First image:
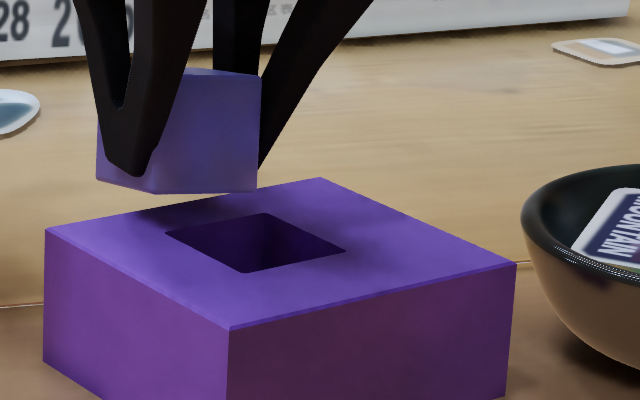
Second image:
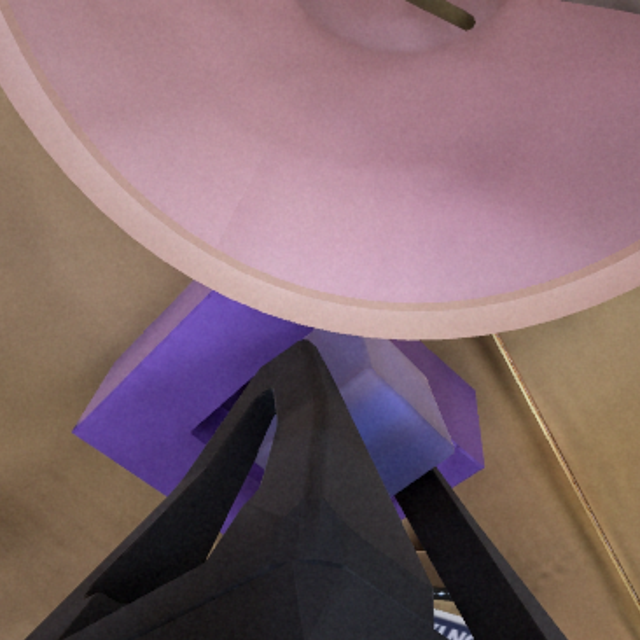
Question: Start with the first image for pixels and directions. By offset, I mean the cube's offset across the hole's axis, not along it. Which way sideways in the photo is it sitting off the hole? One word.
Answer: left

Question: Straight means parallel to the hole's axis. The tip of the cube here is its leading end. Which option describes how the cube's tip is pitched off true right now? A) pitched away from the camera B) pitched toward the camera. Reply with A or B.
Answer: B

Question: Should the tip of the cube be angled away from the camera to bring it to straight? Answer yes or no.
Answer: yes

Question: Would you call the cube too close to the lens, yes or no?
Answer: No

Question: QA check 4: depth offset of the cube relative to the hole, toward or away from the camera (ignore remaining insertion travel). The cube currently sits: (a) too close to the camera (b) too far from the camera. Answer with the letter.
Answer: b
